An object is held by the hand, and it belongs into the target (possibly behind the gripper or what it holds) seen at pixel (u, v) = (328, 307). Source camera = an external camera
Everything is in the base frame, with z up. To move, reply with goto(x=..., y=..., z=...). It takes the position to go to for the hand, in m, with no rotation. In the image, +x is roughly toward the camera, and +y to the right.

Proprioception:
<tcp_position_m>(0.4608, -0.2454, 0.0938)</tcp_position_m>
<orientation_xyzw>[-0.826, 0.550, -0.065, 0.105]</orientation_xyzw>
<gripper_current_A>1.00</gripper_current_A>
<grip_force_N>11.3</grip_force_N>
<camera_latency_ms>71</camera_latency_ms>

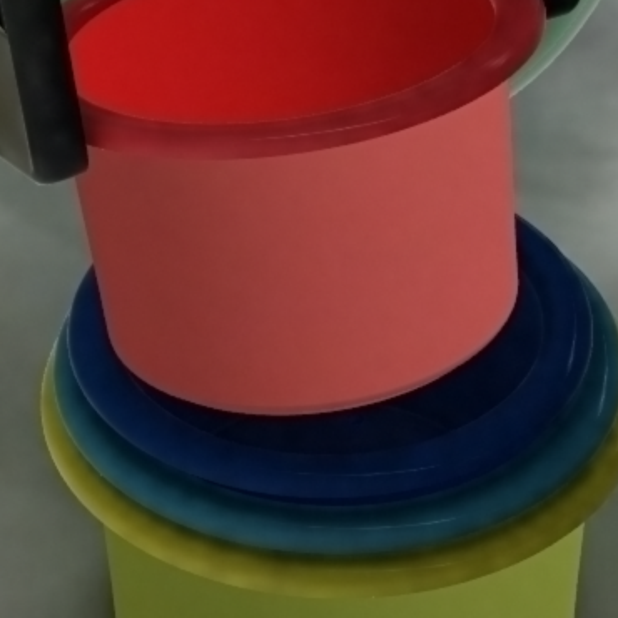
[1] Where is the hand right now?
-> (0.4608, -0.2454, 0.0938)

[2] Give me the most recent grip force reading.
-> 11.3 N
